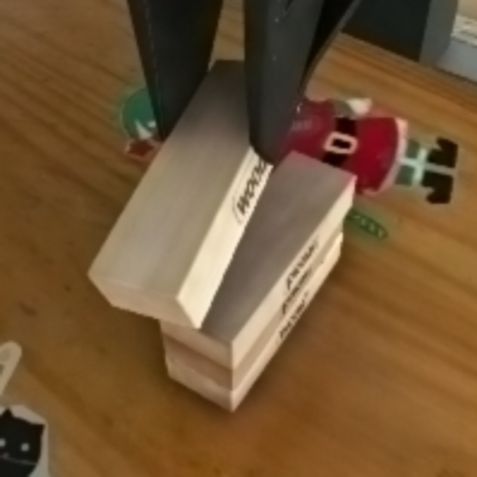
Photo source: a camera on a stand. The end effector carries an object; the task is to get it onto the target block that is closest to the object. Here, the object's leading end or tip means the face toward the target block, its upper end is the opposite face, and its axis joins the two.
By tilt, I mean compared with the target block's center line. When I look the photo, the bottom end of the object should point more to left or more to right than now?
left

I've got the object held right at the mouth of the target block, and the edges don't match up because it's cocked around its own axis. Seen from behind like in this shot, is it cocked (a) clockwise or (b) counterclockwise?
b

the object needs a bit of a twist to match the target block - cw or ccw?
cw

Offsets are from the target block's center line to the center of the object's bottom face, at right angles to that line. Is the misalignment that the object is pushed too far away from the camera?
No

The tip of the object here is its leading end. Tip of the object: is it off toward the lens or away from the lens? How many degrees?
Away from the lens, 5.6°

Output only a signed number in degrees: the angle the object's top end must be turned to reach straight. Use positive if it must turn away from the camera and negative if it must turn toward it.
5.6

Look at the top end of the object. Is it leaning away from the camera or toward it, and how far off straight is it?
Toward the camera, 5.6 degrees

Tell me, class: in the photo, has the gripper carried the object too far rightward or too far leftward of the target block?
It has carried it too far leftward.

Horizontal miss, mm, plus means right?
-14.1 mm
